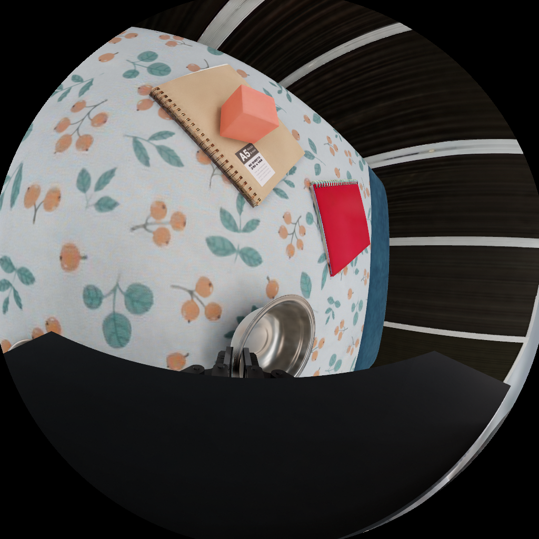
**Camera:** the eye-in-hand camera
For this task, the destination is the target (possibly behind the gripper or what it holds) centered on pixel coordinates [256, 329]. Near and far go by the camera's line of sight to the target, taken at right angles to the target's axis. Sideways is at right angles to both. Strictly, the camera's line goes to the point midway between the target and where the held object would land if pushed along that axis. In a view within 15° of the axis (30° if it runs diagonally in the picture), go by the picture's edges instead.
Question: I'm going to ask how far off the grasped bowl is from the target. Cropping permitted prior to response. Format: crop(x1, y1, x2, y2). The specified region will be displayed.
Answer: crop(80, 180, 360, 460)
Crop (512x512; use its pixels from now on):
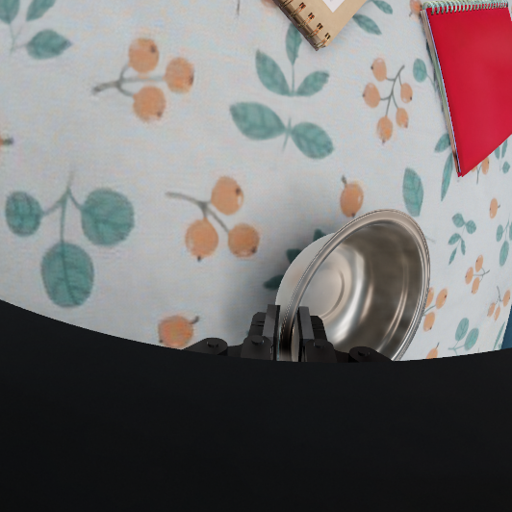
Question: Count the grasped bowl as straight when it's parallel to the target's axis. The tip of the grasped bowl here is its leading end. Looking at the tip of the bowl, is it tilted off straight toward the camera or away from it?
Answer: Toward
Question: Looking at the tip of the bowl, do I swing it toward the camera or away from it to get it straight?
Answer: Away
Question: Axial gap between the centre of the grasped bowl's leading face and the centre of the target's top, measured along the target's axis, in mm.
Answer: 6 mm
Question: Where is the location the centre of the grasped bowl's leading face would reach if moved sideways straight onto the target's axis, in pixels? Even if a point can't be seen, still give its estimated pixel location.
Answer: [329, 276]
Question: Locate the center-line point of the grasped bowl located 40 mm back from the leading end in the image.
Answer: [364, 313]
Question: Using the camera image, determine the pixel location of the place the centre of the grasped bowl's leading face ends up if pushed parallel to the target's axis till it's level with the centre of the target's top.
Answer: [315, 289]
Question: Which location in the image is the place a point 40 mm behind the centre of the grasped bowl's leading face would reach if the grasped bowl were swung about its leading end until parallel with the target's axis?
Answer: [360, 312]
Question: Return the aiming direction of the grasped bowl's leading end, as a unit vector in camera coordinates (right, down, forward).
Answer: [-0.71, -0.08, 0.70]
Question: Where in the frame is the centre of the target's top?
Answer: [323, 273]
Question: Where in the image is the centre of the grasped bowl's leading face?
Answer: [320, 292]
